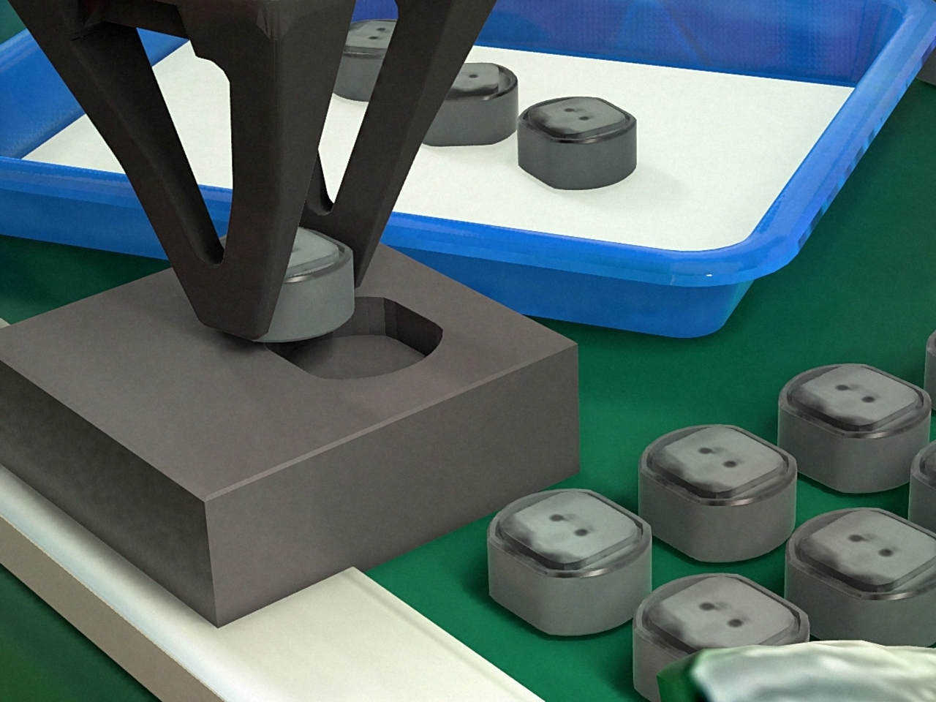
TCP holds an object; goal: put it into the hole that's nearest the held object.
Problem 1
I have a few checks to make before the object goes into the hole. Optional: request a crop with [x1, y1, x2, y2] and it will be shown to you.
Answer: [20, 10, 540, 530]
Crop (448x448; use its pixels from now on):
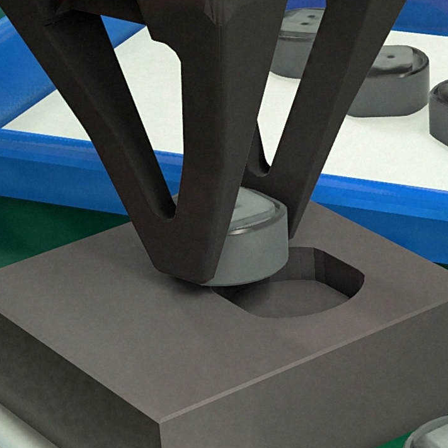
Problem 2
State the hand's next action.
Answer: Tilt the object's upper end 3.4 degrees to the near side, pivoting on its bottom. Shift the object 13.3 mm right and 9.5 mm to the near side. Then slide it straight in.
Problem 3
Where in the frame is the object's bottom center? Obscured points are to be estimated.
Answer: (224, 262)
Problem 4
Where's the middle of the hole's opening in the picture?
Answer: (287, 281)
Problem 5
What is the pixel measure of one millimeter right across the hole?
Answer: 4.7
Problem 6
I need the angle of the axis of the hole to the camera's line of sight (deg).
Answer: 62.7 degrees
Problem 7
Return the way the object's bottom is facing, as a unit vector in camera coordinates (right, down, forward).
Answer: [0.01, 0.91, 0.41]
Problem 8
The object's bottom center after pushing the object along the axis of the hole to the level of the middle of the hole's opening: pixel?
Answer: (224, 265)
